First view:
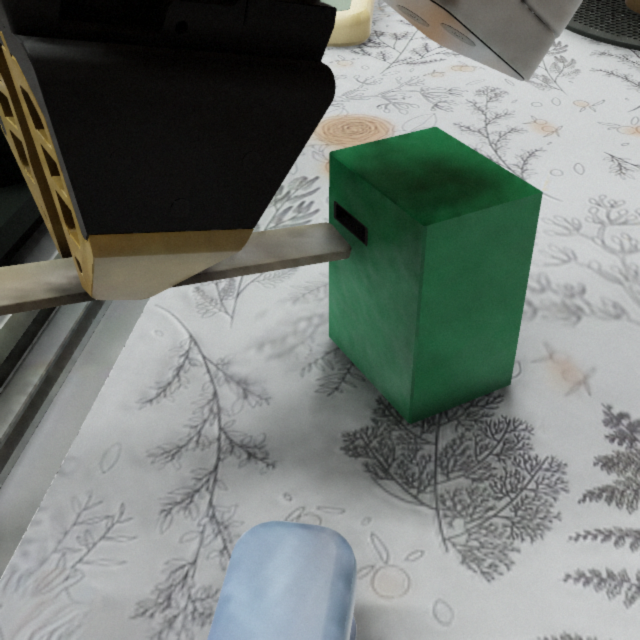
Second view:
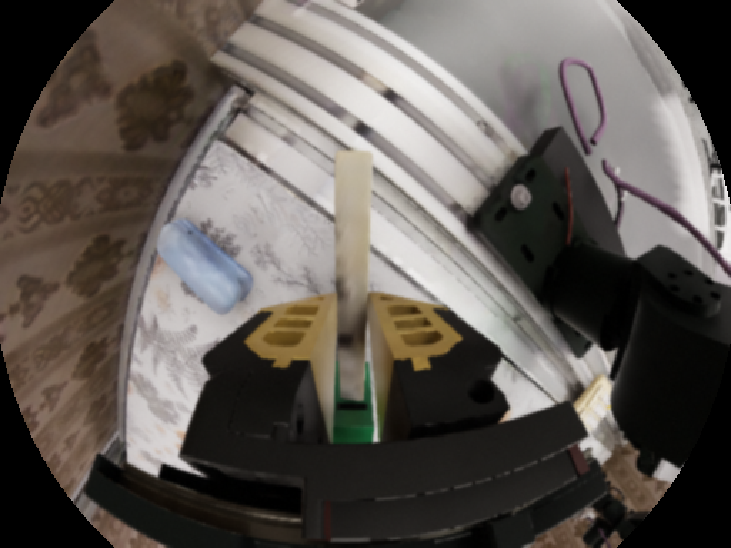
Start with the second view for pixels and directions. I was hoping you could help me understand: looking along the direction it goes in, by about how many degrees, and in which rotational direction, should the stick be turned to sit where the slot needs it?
9° counterclockwise
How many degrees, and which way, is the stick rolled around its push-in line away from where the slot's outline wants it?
9° clockwise.
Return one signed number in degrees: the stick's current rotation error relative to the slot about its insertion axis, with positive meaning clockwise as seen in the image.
9
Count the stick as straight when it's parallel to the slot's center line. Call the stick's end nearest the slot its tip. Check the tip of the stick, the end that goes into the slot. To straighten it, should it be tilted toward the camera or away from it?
Toward the camera
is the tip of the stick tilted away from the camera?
yes
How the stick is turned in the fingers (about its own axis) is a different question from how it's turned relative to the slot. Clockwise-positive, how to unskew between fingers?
-10°
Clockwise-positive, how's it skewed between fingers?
+10°
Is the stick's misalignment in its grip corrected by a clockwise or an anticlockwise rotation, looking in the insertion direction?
Anticlockwise
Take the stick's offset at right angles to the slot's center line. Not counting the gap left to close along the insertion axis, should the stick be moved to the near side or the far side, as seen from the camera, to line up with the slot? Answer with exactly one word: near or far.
near
